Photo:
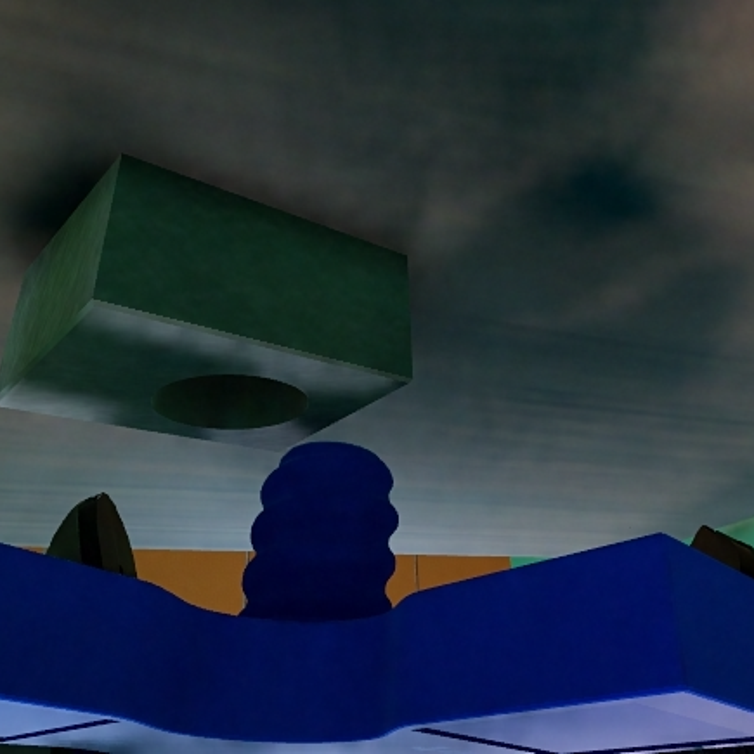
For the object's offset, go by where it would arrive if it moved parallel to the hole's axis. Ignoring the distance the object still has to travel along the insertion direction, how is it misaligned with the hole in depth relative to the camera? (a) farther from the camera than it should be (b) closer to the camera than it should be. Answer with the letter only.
a

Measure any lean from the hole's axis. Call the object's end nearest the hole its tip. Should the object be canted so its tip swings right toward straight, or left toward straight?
Left

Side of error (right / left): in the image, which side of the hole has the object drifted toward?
Right

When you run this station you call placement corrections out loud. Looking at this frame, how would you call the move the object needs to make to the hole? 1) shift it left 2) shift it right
1

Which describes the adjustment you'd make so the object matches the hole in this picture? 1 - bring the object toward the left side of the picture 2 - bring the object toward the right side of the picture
1

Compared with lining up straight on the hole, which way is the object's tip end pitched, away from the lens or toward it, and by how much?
Away from the lens, 5°
